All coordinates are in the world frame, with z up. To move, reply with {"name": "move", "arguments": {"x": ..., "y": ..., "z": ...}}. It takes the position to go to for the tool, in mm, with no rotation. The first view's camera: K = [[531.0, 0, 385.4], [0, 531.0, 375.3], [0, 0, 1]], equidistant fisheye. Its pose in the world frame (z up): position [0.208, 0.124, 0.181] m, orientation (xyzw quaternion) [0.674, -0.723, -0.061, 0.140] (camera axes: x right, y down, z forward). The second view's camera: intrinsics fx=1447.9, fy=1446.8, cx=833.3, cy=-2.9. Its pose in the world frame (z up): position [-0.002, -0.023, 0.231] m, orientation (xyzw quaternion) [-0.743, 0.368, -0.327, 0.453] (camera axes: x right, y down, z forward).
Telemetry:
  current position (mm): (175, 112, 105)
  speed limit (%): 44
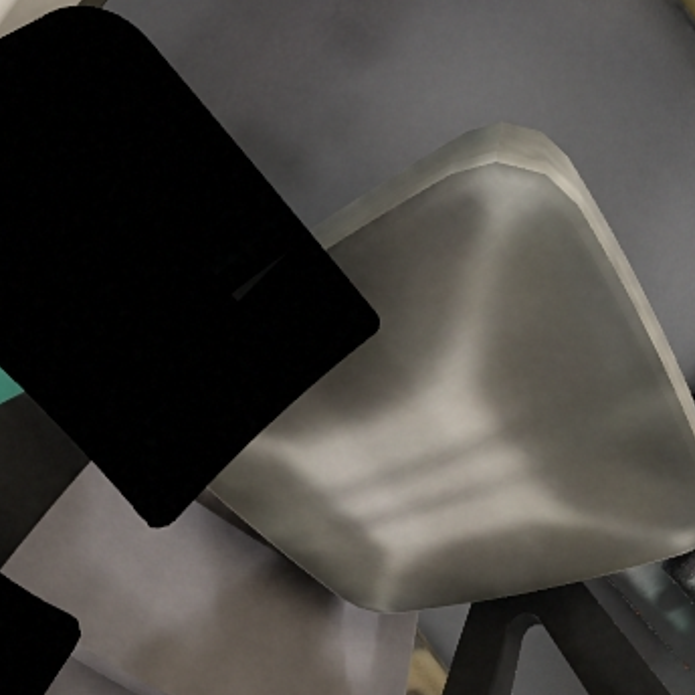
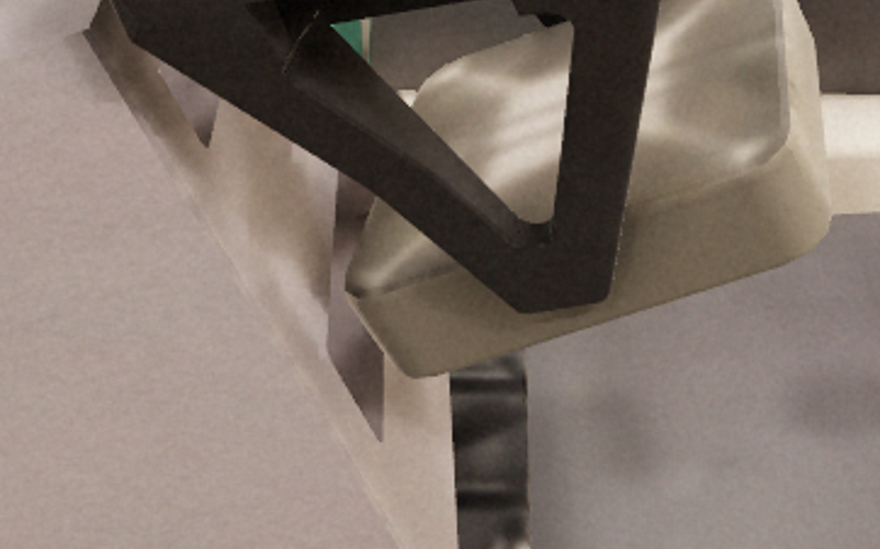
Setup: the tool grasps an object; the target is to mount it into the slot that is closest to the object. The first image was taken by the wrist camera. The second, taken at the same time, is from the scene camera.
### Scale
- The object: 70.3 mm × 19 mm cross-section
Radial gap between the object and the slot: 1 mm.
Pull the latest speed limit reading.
44%

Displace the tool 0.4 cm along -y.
{"name": "move", "arguments": {"x": 175, "y": 108, "z": 105}}
